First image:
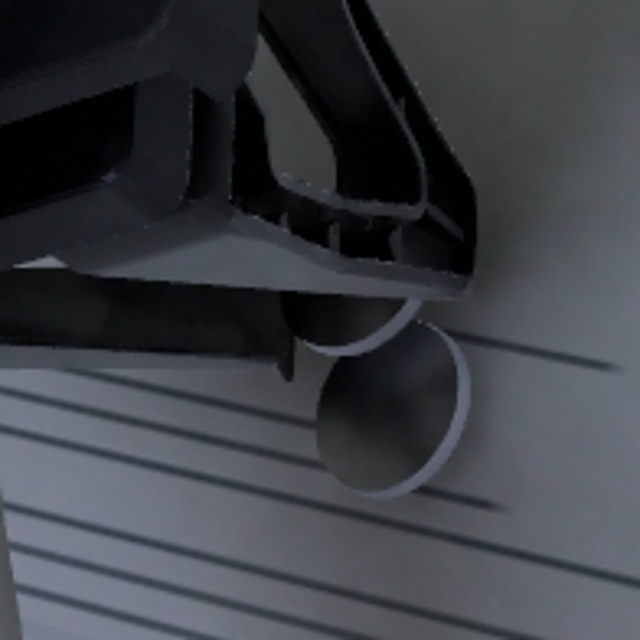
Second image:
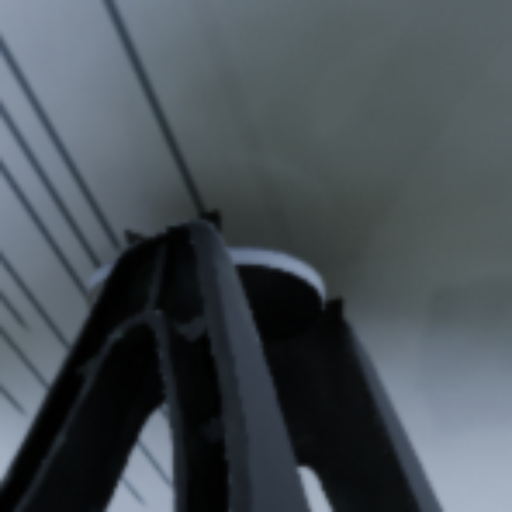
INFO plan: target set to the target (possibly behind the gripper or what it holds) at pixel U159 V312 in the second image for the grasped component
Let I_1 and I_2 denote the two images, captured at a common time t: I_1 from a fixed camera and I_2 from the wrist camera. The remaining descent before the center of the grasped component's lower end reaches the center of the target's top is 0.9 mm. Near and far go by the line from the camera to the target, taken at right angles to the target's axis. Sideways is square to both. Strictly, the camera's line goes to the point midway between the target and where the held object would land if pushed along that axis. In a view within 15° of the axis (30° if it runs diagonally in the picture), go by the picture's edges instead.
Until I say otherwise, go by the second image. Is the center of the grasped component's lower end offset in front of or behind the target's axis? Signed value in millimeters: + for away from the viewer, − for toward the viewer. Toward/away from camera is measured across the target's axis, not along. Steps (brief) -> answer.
The second image: leading end at (242, 285), target at (159, 312)
The first image: leading end at (368, 277), target at (385, 405)
Let g be the gap along the axis, d the offset away from the second image's camera, and s the offset to the right in the second image
s ≈ 10.0 mm
In the second image it looks -5.0 mm out along the axis: 0.88 g + 0.48 d - 0.02 s = -5.0
In the first image it looks 7.8 mm out along the axis: 0.68 g - 0.73 d - 0.12 s = 7.8
Solving: g = 0.8 mm, d = -11.5 mm
Answer: -11.5
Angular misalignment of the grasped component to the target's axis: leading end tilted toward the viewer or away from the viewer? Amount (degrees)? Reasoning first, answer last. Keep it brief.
If it were straight, the grasped component would be seen about 59° from end-on
It's seen about 59° from end-on
Its rear end leans 59 - 59 = 0°
Answer: 0 degrees
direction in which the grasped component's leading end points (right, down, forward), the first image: [0.57, 0.39, 0.72]
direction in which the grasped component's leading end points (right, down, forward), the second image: [0.03, -0.87, 0.49]
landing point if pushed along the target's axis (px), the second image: (243, 279)
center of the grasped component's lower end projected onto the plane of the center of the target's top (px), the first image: (373, 279)
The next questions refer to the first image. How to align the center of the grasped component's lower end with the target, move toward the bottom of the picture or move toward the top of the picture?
down
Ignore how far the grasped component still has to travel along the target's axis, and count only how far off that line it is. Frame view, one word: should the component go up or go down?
down
